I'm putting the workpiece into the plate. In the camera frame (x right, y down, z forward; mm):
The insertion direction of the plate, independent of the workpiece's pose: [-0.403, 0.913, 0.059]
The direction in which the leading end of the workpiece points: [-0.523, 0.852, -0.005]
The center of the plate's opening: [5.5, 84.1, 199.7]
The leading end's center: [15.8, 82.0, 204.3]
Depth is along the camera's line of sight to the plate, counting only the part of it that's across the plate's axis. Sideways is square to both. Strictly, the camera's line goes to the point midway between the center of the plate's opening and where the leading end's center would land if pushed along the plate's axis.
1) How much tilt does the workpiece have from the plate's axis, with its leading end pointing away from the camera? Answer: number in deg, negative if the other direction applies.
-5

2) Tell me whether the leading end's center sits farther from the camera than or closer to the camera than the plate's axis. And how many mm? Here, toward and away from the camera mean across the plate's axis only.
6.6 mm farther

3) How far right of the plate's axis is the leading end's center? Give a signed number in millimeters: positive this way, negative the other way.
7.3

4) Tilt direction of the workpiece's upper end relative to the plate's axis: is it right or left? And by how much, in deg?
7 degrees right
